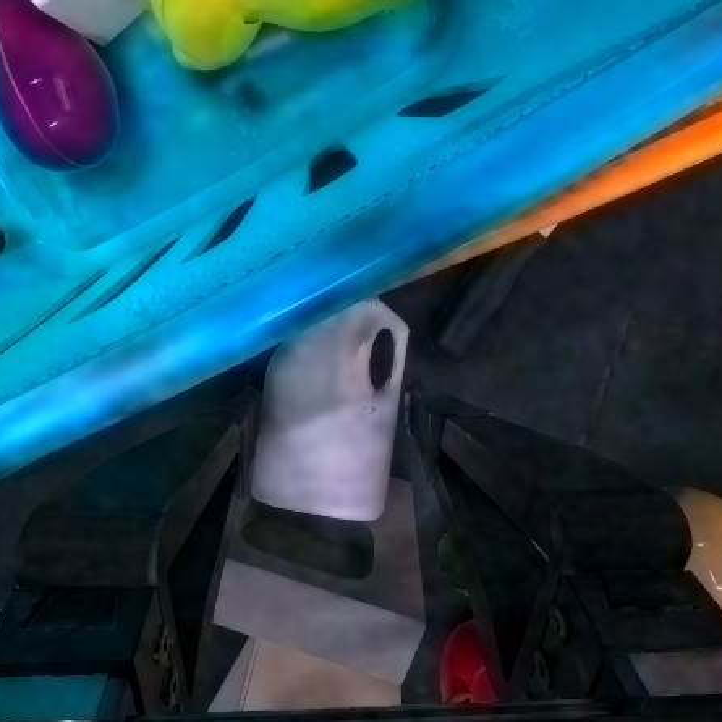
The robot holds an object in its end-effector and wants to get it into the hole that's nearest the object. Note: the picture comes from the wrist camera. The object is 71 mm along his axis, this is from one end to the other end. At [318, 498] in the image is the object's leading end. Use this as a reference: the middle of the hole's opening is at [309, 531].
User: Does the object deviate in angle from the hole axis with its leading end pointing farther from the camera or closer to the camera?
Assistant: Closer
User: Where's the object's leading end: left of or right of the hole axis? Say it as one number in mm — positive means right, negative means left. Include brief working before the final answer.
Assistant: Leading end at [318, 498], hole at [309, 531]
Gap along the axis ≈ 12.6 mm
Pushed straight in, it lands at [307, 531]
Its miss has a component of 1.3 px left
Scale that way ≈ 3.11 px/mm
Offset = 1.3 / 3.11 = 0.4 mm
So: -0.4
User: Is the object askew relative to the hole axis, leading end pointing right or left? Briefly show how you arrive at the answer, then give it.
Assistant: Leading end at [318, 498]
50 mm back along its center line: [339, 342]
If it were straight, that would be at [364, 353]
The difference has a component of 28.2 px left
At about 3.32 px/mm, that's 28.2 / 3.32 = 8.5 mm
Its back end leans asin(8.5 / 50) = 10° that way, so its leading end points right
So: Right
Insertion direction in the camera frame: [-0.28, 0.93, 0.25]
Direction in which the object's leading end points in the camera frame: [-0.13, 0.99, 0.04]
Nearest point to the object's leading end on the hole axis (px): [319, 498]
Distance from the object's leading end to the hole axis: 0.4 mm
